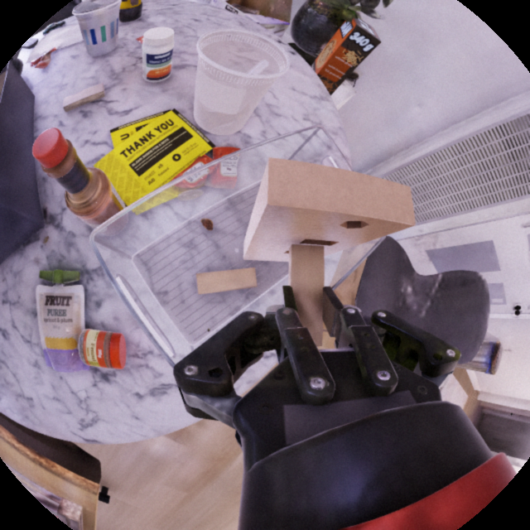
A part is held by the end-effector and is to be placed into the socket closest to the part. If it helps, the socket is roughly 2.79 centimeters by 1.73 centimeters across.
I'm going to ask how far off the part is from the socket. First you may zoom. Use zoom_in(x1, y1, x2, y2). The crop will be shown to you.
zoom_in(220, 210, 340, 330)
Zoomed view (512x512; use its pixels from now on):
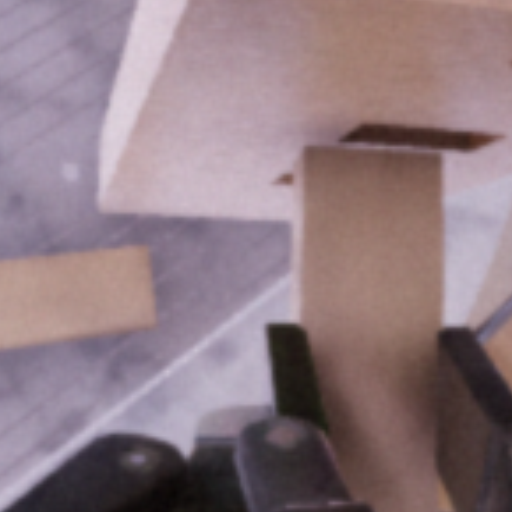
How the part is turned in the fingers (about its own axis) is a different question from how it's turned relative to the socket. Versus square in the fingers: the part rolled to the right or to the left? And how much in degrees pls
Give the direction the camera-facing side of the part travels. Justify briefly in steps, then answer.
Across its leading end, its midline runs from [298, 154] to [432, 160]
Square in the fingers, that would run from [297, 154] to [432, 160]
So it's rolled about 1° to the right
Answer: 1° right
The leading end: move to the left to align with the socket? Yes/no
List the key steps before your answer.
Leading end at [366, 157], socket at [421, 138]
Gap along the axis ≈ 3.6 mm
Pushed straight in, it lands at [366, 137]
Its miss has a component of 55.3 px to the left
Scale that way ≈ 5.43 px/mm
Offset = 55.3 / 5.43 = 10.2 mm
Answer: no
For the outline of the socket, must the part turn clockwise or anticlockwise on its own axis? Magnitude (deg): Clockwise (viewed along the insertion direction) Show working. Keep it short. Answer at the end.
Across its leading end, its midline runs from [298, 154] to [432, 160]
Matched to the socket, that would run from [299, 152] to [429, 162]
So it's rolled about 7° anticlockwise
Answer: 7° clockwise
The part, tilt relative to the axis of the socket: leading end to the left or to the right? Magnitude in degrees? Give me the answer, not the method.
0°
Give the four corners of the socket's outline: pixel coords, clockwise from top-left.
[335, 141], [364, 122], [510, 135], [470, 152]
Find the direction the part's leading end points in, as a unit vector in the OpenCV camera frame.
[0.03, -0.99, 0.14]
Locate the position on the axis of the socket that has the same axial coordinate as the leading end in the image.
[421, 158]
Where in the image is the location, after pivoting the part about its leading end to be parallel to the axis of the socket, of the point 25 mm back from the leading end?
[364, 295]
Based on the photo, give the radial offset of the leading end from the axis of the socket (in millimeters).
10.2
